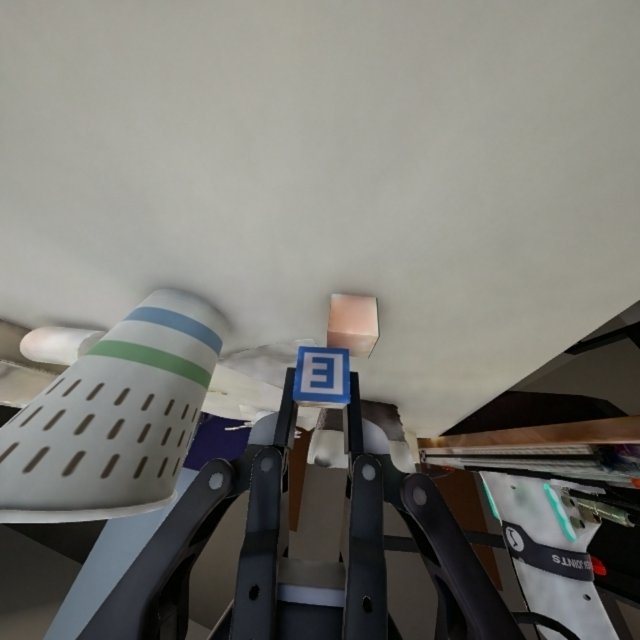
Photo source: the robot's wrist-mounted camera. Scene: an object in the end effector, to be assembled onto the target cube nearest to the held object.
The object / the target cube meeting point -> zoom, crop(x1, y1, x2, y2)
crop(240, 270, 400, 430)
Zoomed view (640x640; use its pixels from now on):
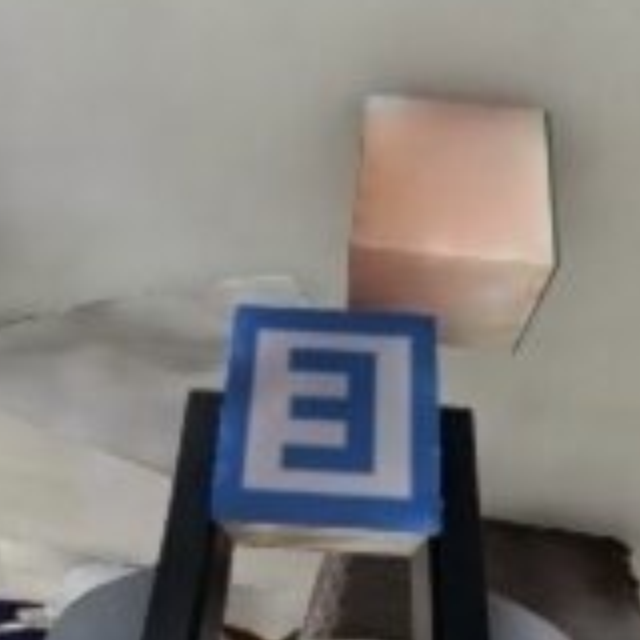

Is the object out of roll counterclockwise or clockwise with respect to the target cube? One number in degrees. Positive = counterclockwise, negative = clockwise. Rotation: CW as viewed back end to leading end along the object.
0

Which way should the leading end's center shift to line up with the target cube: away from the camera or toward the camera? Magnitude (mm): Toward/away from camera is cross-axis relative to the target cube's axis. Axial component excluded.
7.1 mm toward

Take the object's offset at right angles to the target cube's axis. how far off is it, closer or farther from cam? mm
farther, 7.1 mm

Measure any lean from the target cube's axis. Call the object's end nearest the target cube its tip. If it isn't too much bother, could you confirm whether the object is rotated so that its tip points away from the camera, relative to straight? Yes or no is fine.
No

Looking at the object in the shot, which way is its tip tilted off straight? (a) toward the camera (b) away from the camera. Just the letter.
a

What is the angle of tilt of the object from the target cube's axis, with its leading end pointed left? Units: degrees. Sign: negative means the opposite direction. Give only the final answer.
3
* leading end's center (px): (334, 342)
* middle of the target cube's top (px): (440, 305)
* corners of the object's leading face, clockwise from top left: (234, 302), (437, 312), (416, 375), (251, 366)
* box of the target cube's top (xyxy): [342, 243, 562, 356]
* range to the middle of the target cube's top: 11.7 cm
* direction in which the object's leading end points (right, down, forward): [0.06, -0.86, 0.50]
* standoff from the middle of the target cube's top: 4.3 mm
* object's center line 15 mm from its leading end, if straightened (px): (323, 437)
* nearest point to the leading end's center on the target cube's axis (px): (439, 331)
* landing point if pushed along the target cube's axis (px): (337, 317)
